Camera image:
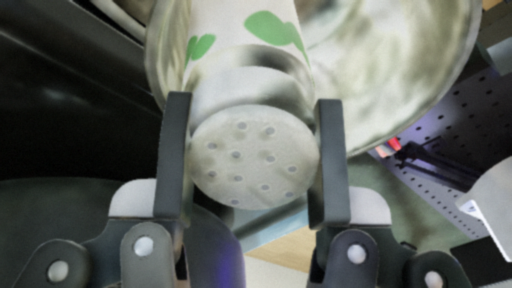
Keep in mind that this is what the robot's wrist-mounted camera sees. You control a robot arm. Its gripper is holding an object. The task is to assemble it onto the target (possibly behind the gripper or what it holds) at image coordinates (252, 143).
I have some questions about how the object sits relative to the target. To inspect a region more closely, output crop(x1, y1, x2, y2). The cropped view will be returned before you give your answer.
crop(120, 60, 330, 270)
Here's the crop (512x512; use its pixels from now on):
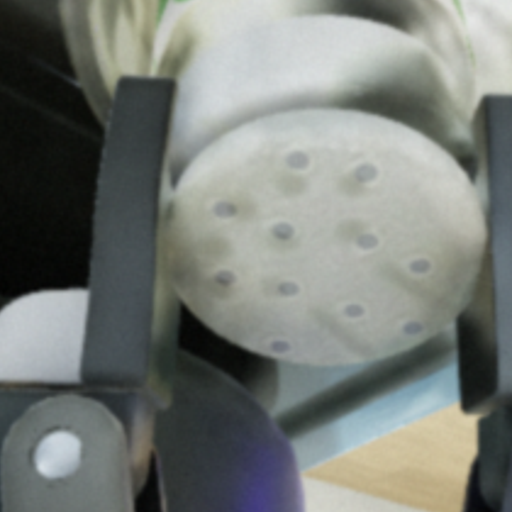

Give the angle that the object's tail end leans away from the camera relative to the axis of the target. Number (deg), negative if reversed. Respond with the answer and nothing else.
-12

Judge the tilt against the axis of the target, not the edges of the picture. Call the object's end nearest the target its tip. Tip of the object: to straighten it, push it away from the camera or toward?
Toward

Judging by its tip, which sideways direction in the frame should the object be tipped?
Left
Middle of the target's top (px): (324, 203)
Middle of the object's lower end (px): (325, 236)
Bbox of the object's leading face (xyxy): [168, 104, 483, 340]
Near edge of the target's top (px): (313, 85)
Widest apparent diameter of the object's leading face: 315 px
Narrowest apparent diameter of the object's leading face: 235 px
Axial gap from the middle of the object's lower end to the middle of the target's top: 4.9 mm
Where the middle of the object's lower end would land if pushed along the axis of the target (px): (323, 206)
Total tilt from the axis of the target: 12°
